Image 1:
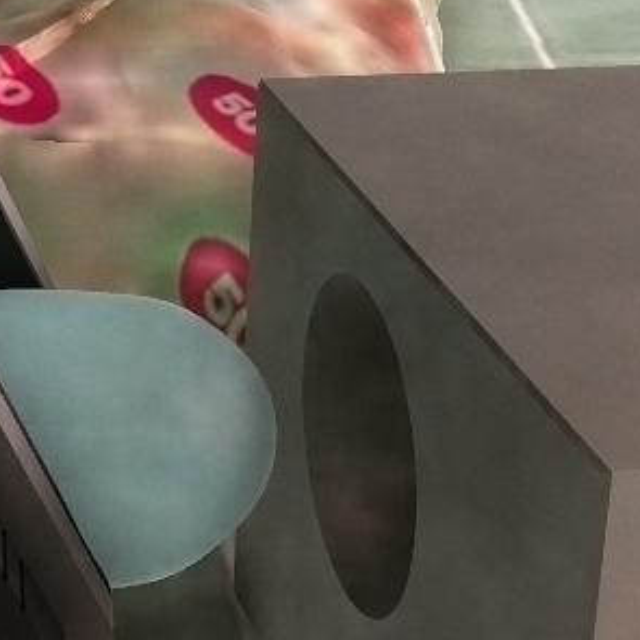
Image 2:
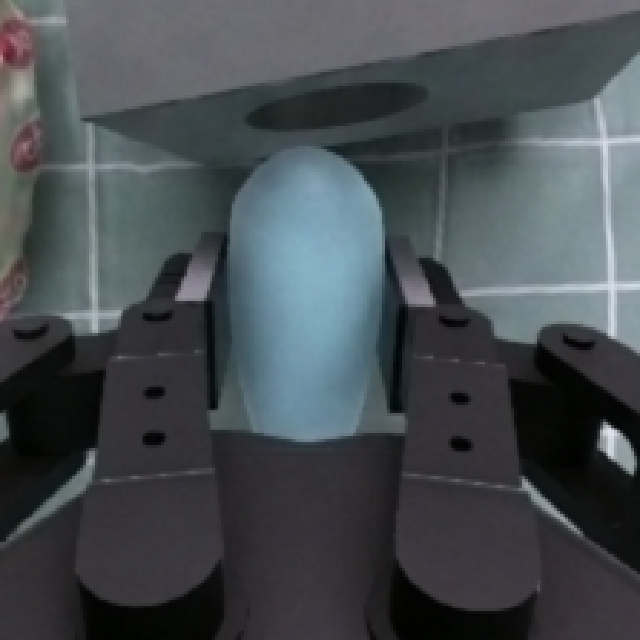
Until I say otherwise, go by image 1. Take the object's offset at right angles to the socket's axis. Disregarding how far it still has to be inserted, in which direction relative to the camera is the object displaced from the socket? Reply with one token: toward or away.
away

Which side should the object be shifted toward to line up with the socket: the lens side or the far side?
the lens side

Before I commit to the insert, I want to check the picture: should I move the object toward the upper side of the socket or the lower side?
Move it toward the lower side in the picture.

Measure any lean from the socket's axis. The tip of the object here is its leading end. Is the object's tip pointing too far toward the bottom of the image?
Yes

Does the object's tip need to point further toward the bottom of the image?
No

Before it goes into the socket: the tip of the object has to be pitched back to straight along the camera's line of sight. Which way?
Away from the lens

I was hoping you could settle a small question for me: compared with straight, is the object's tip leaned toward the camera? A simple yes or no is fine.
Yes
